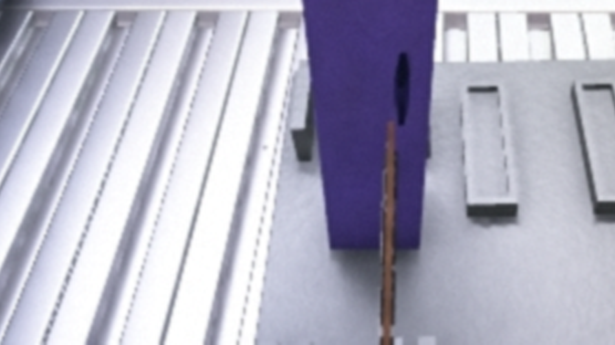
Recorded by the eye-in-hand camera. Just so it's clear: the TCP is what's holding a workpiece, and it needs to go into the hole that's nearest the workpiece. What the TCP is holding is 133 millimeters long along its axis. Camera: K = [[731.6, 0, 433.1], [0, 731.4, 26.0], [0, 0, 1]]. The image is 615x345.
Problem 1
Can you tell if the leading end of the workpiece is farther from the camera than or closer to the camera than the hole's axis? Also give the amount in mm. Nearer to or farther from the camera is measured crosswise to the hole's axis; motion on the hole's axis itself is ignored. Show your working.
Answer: Leading end at (391, 137), hole at (401, 91)
Gap along the axis ≈ 16.9 mm
Pushed straight in, it lands at (392, 84)
Its miss has a component of 6.7 px closer to the camera
Scale that way ≈ 2.37 px/mm
Offset = 6.7 / 2.37 = 2.8 mm
=> Closer, 2.8 mm

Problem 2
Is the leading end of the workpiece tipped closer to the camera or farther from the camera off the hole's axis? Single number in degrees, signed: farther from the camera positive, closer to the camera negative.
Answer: -21
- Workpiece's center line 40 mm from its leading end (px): (387, 310)
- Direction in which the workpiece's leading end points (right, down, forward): [0.00, -0.92, 0.39]
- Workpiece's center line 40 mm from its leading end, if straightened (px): (388, 294)
